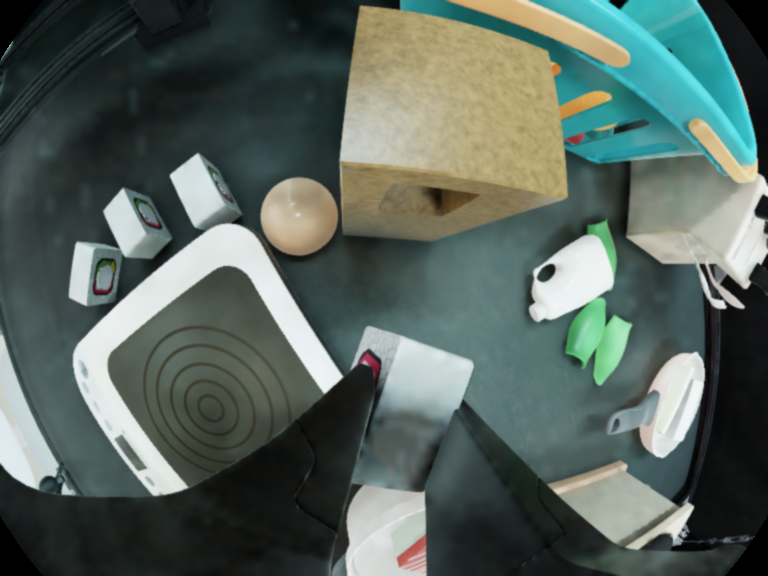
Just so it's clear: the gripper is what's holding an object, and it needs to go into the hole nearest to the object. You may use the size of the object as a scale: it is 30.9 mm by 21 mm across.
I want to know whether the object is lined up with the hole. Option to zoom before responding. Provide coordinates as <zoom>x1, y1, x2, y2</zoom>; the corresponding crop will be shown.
<zoom>240, 130, 670, 560</zoom>
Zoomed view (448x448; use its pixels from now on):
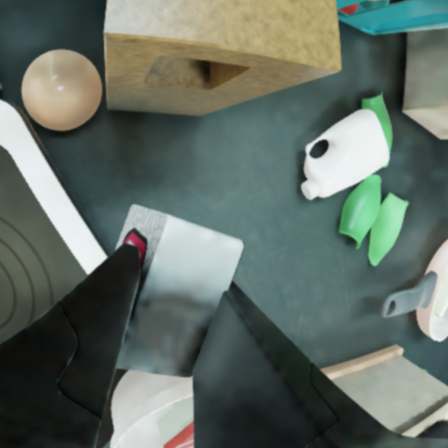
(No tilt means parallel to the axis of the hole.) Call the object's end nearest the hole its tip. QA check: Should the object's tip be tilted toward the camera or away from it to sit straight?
The tip should be tilted 13° toward the camera.
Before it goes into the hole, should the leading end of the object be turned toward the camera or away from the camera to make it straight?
toward
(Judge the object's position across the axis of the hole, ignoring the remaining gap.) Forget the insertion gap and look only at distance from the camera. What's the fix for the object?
Move it away from the camera.
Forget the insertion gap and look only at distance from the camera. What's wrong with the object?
Too close to the camera.
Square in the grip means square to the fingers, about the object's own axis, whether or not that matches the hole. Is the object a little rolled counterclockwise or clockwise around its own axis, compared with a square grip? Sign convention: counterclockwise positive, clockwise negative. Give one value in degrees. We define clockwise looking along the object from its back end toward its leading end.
-10
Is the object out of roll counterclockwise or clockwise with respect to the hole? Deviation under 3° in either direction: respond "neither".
clockwise
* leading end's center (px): (182, 220)
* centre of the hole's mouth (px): (189, 75)
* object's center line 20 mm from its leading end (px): (155, 292)
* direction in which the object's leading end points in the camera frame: [0.34, -0.93, 0.14]
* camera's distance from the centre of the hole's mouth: 8.8 cm
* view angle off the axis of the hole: 77°
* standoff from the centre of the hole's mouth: 38.1 mm
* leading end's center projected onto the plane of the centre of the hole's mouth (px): (191, 71)
